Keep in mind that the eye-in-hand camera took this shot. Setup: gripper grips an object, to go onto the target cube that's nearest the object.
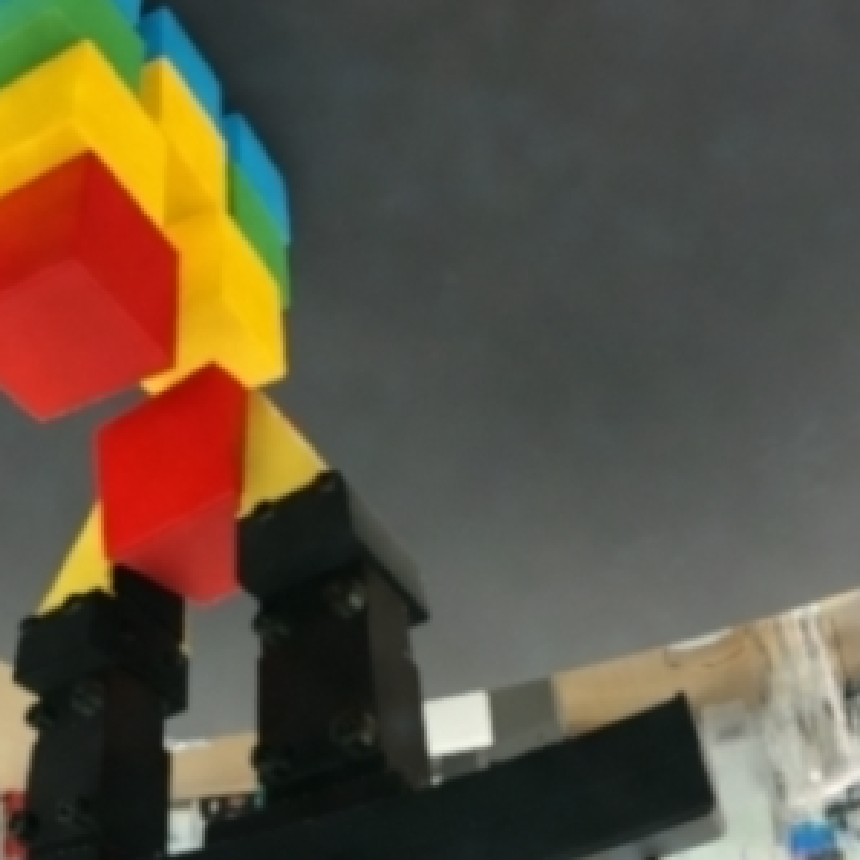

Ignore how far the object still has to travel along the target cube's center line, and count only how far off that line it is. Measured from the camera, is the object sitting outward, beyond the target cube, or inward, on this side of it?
Inward
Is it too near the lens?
Yes
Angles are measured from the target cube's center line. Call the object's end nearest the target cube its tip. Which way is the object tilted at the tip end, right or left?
Left
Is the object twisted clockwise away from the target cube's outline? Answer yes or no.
No
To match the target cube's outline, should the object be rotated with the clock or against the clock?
with
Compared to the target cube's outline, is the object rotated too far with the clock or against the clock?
against
